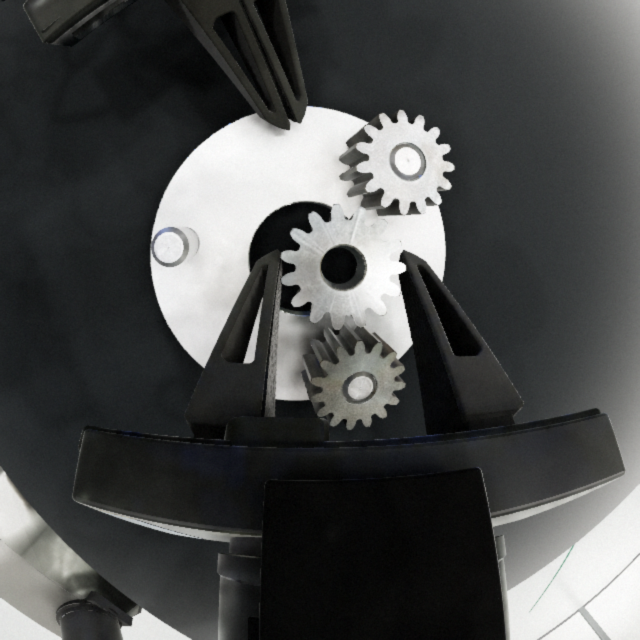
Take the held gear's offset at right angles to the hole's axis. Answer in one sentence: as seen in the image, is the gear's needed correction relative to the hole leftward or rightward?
Its needed correction is leftward.
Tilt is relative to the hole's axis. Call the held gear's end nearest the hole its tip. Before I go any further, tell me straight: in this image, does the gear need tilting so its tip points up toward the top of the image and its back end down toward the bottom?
Yes
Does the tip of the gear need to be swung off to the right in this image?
No.
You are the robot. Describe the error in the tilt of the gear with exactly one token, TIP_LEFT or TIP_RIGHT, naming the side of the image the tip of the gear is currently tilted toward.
TIP_RIGHT
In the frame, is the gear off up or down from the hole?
down
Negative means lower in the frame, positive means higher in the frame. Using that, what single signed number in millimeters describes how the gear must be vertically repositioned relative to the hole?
+1.6 mm
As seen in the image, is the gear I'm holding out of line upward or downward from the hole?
downward
